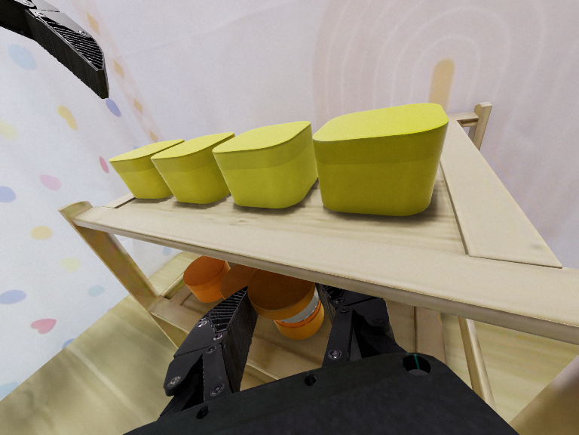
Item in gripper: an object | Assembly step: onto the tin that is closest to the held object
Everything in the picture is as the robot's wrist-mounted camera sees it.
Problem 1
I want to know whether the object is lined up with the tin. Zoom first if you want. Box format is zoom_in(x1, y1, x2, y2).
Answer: zoom_in(220, 240, 390, 410)
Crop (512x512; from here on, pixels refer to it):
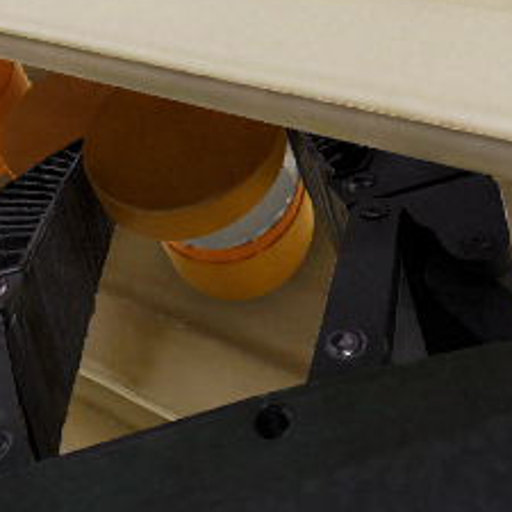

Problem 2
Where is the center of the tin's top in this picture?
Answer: [220, 170]

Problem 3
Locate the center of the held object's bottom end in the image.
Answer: [190, 147]

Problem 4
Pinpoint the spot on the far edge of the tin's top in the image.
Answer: [198, 111]

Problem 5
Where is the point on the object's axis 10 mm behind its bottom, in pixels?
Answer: [180, 122]

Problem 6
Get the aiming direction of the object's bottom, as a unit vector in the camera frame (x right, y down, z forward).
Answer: [0.23, 0.84, 0.49]

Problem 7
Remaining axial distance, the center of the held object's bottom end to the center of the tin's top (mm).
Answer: 33 mm

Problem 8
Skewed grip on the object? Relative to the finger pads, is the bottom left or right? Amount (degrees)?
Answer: 0°

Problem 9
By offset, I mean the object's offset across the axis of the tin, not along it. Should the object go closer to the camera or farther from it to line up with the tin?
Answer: Farther

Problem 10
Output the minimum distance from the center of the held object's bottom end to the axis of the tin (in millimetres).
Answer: 15 mm
